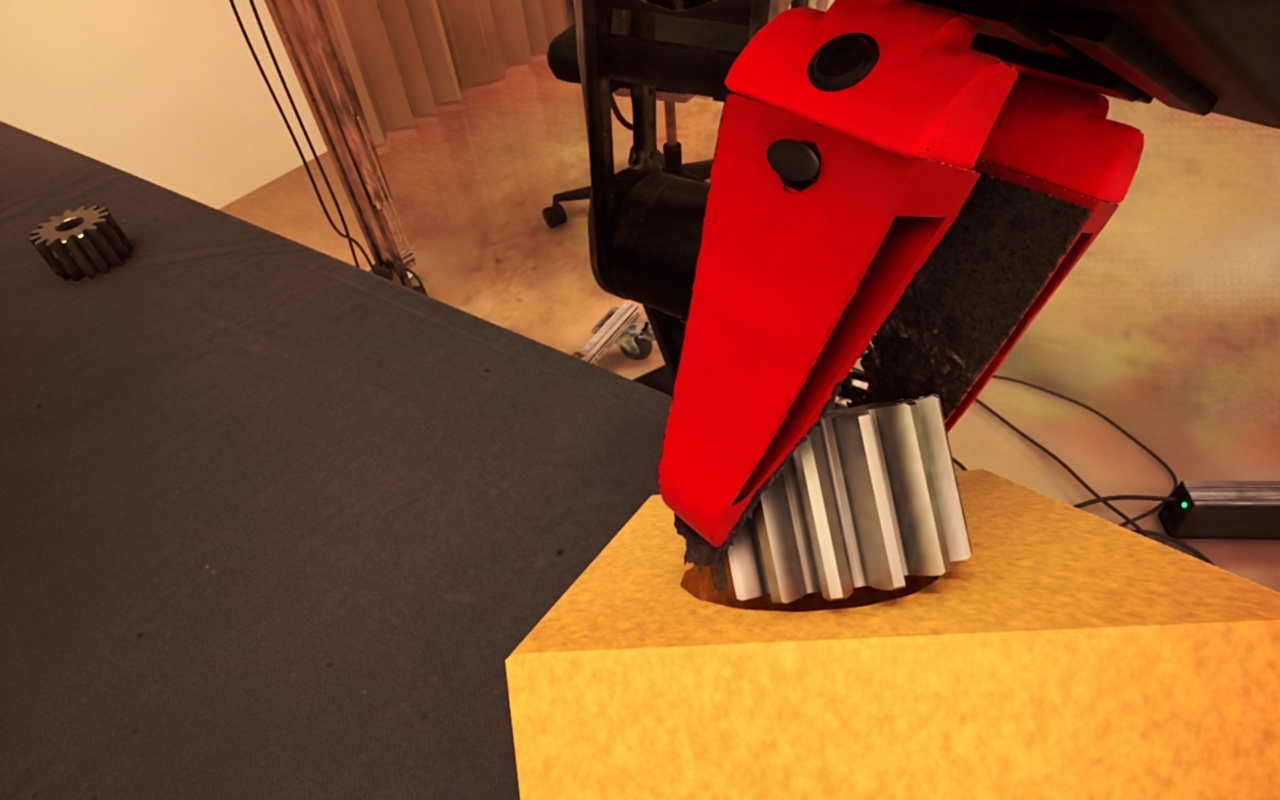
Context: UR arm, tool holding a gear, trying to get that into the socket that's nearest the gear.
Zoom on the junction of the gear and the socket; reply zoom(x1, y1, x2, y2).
zoom(570, 100, 1270, 800)
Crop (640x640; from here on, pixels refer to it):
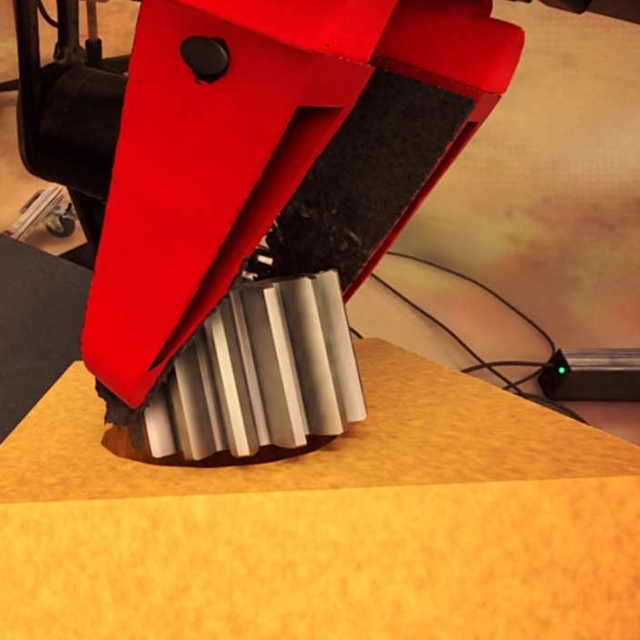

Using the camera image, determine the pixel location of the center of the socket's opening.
(215, 430)

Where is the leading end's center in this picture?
(245, 425)

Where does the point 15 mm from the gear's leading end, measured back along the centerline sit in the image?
(228, 345)

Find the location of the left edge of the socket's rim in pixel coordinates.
(101, 435)

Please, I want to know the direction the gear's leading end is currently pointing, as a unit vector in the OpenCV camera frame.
[0.20, 0.98, -0.04]

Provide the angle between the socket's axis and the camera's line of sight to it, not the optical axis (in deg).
75

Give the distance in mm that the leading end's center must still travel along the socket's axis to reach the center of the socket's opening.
2 mm

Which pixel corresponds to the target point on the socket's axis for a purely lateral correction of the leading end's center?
(214, 418)

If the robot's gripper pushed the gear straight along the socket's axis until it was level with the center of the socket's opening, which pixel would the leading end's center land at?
(246, 437)

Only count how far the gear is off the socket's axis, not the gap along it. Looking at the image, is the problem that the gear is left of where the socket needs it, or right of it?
It's right of it.

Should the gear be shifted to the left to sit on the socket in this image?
Yes

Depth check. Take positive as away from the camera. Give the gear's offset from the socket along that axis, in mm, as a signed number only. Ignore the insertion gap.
-6

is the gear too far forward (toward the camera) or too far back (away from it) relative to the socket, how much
too far forward, 6 mm

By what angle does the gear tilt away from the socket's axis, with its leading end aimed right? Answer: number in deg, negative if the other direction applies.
6

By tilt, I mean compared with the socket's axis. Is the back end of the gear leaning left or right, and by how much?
Left, 6°

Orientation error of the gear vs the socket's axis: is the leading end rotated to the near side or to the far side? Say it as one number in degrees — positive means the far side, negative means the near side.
-2

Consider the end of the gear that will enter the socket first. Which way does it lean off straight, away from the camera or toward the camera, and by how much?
Toward the camera, 2°
